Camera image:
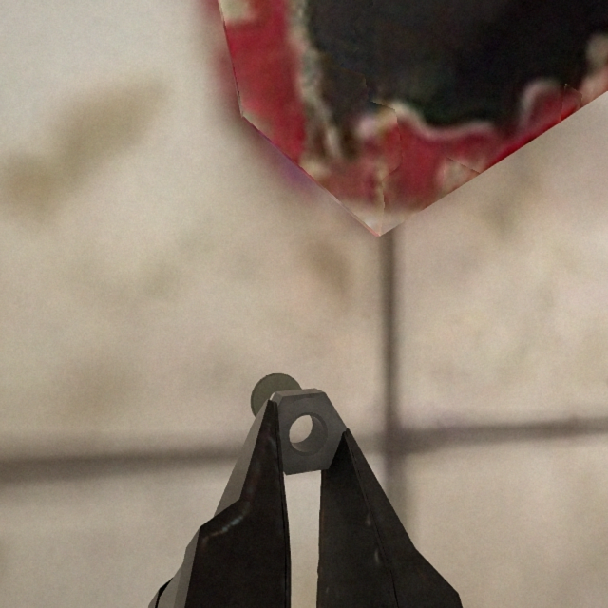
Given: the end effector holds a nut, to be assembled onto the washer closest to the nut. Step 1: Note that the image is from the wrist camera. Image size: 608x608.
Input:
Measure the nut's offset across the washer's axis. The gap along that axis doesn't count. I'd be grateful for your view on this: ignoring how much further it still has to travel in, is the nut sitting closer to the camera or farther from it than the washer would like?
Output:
closer
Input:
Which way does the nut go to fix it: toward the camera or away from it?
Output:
Away from the camera, 5.7 mm.
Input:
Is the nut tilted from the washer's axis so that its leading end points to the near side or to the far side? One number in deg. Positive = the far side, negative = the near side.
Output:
2
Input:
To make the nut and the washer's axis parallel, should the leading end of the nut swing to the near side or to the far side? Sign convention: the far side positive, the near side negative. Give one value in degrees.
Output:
-2
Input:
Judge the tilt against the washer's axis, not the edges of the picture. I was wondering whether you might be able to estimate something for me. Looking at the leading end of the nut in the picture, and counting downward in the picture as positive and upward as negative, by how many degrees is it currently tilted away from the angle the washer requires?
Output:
-6°
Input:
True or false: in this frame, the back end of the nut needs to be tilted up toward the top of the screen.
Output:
True
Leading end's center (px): (295, 425)
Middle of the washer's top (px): (278, 400)
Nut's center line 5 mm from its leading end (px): (302, 430)
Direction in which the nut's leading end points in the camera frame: [-0.30, 0.05, 0.95]
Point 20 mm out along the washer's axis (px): (302, 406)
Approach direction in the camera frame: [-0.35, 0.14, 0.92]
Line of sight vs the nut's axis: 21°
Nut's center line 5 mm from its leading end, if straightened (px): (304, 428)
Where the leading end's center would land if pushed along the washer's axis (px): (256, 410)
